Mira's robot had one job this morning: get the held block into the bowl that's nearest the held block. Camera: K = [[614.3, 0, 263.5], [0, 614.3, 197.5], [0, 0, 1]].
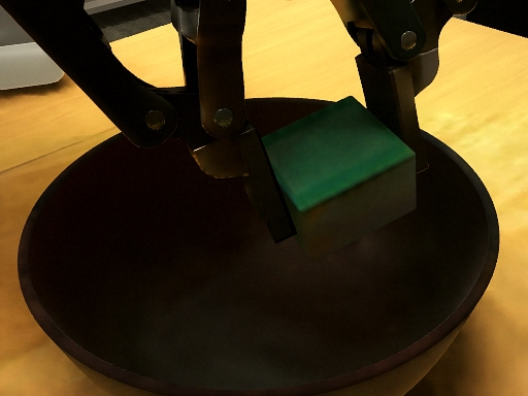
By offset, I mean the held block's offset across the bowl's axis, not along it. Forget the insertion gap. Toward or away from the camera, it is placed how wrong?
Too much toward the camera

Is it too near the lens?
Yes

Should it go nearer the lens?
No

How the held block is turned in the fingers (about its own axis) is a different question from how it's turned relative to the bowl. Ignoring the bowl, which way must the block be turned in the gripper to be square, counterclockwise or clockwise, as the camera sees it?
It must be turned clockwise in the gripper.

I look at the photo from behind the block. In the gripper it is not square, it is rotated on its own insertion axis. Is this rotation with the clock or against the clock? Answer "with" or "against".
against

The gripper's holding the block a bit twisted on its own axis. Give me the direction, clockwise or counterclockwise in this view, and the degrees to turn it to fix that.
Clockwise, 2°

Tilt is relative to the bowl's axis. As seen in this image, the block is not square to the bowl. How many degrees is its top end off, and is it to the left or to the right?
8 degrees, to the left

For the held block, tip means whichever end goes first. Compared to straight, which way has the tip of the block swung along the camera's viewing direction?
Away from the camera

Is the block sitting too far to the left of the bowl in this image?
No

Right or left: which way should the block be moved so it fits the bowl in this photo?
left
